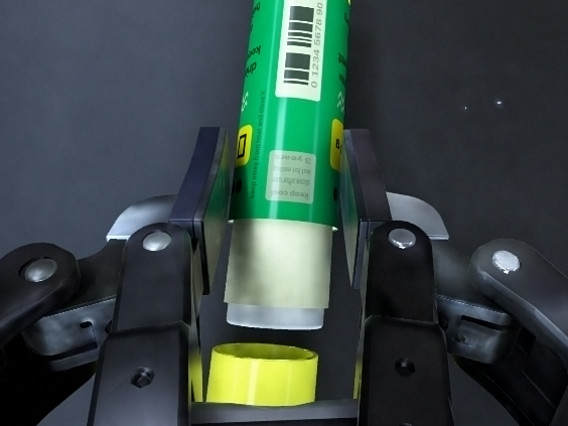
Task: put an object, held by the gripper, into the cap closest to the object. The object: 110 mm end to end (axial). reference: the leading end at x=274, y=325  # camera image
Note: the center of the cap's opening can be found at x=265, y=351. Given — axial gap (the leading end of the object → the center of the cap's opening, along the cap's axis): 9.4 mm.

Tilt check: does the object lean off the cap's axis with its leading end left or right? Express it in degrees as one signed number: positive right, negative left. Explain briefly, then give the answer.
Leading end at x=274, y=325
50 mm back along its center line: x=290, y=138
If it were straight, that would be at x=293, y=137
The difference has a component of 2.1 px left
At about 3.51 px/mm, that's 2.1 / 3.51 = 0.6 mm
Its tail end leans asin(0.6 / 50) = 1° that way, so its leading end points right
So: 1
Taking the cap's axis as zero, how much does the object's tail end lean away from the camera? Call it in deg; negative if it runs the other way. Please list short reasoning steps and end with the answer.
Leading end at x=274, y=325
50 mm back along its center line: x=290, y=138
If it were straight, that would be at x=293, y=137
The difference has a component of 1.3 px farther from the camera
At about 0.86 px/mm, that's 1.3 / 0.86 = 1.5 mm
Its tail end leans asin(1.5 / 50) = 2° that way, so its leading end points closer to the camera
So: 2
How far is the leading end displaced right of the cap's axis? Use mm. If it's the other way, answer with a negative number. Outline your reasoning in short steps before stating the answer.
Leading end at x=274, y=325, cap at x=265, y=351
Gap along the axis ≈ 9.4 mm
Pushed straight in, it lands at x=270, y=365
Its miss has a component of 6.5 px right
Scale that way ≈ 3.69 px/mm
Offset = 6.5 / 3.69 = 1.8 mm
So: 1.8
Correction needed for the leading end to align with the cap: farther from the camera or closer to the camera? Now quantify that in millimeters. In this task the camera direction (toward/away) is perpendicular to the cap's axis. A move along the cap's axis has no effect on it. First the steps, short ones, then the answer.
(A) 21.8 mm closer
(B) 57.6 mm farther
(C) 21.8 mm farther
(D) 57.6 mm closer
Leading end at x=274, y=325, cap at x=265, y=351
Gap along the axis ≈ 9.4 mm
Pushed straight in, it lands at x=270, y=365
Its miss has a component of 13.5 px closer to the camera
Scale that way ≈ 0.62 px/mm
Offset = 13.5 / 0.62 = 21.8 mm
So: C
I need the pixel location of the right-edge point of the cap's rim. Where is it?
x=313, y=354
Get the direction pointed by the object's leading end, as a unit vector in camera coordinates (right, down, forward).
[-0.06, 0.95, -0.31]
